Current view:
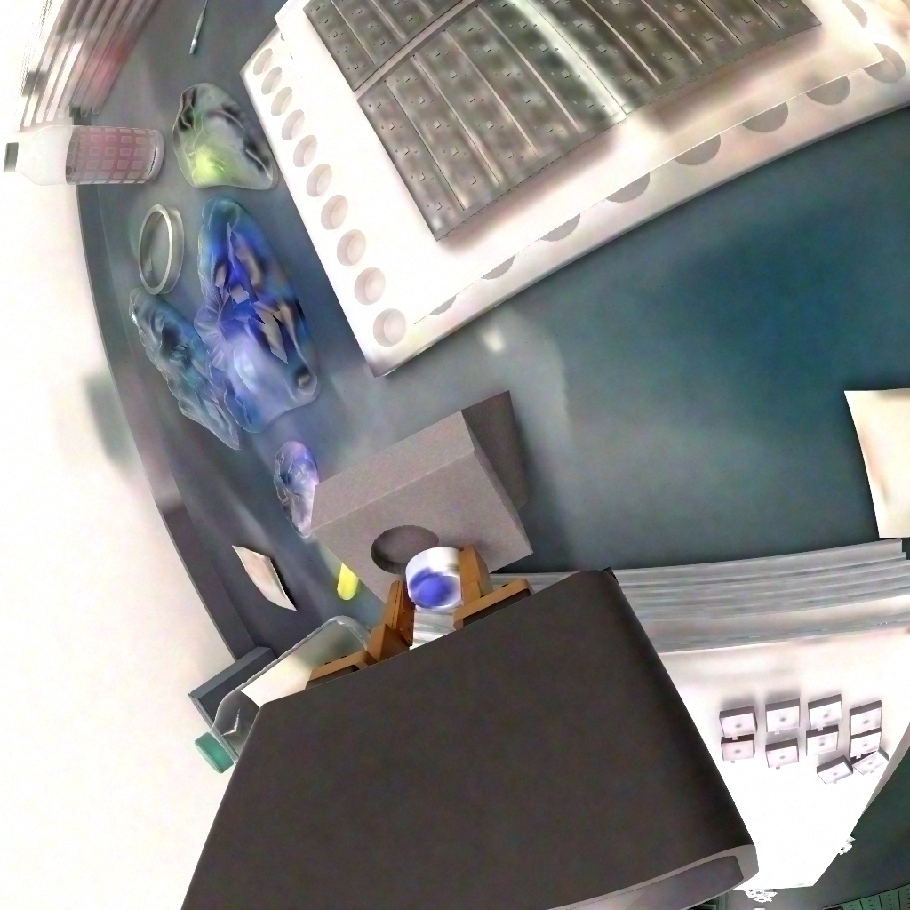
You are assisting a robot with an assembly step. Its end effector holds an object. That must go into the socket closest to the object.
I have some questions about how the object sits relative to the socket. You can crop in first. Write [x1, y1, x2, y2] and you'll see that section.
[340, 430, 540, 630]
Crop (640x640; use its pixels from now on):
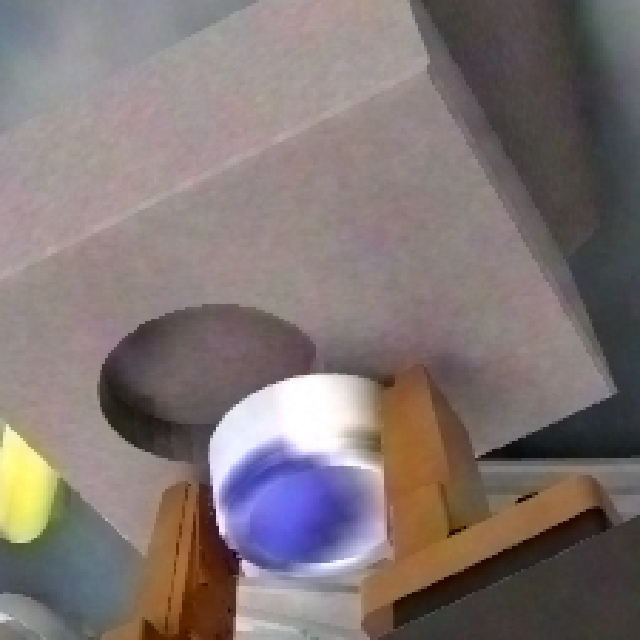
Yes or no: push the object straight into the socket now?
No. Move the object 13 mm left and 13 mm towards the camera. Then slide it straight in.
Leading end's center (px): (313, 446)
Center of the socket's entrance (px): (212, 388)
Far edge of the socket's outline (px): (225, 461)
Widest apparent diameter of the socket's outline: 228 px
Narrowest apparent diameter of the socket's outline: 156 px
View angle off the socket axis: 46°
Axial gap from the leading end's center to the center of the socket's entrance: 3 mm
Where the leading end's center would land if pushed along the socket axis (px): (311, 433)
